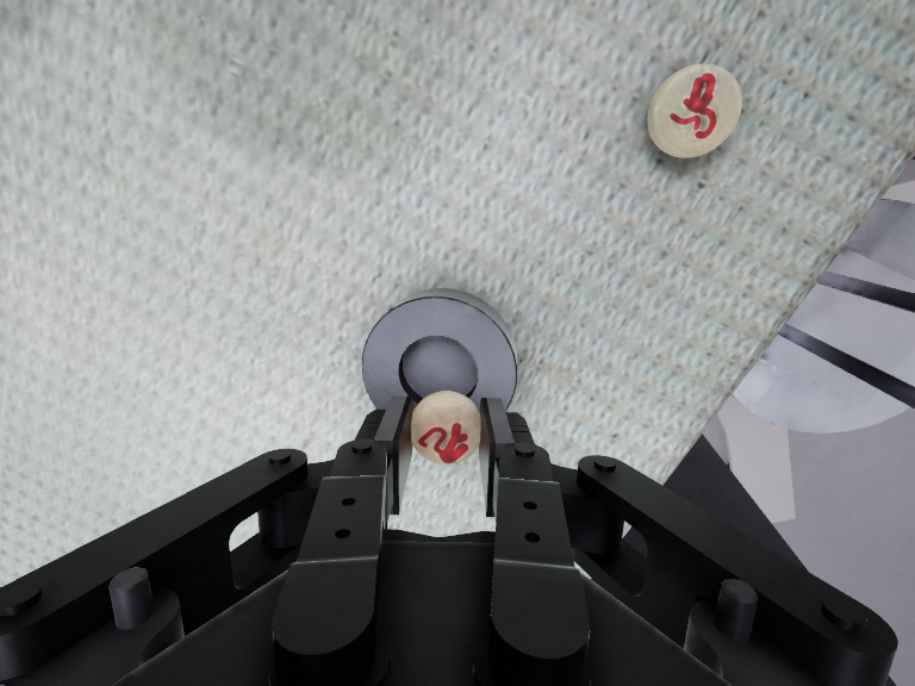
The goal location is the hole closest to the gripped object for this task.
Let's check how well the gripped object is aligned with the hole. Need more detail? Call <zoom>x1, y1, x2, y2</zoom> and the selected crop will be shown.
<zoom>310, 260, 580, 530</zoom>
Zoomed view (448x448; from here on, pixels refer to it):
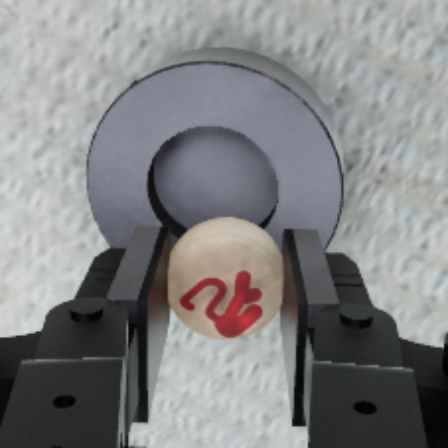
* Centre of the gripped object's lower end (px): [226, 265]
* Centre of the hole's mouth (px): [212, 189]
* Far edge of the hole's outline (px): [192, 245]
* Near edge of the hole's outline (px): [232, 130]
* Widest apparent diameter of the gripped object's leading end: 112 px
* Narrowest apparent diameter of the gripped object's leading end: 99 px
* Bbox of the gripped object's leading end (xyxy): [170, 214, 282, 314]
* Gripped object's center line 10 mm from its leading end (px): [225, 289]
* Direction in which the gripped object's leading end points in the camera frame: [0.00, -0.33, 0.94]
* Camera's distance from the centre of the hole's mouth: 16.7 cm
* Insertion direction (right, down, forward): [0.12, -0.31, 0.94]
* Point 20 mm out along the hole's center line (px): [195, 228]
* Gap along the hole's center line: 7 mm
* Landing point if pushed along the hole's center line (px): [231, 250]
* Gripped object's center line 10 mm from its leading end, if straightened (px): [219, 288]

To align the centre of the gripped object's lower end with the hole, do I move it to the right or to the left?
Left

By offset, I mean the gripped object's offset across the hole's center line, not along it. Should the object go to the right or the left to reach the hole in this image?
The left

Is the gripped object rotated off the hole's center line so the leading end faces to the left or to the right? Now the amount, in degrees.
Left, 7 degrees

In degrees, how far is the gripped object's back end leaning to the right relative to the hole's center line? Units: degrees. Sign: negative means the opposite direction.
7

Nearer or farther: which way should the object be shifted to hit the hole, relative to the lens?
Nearer
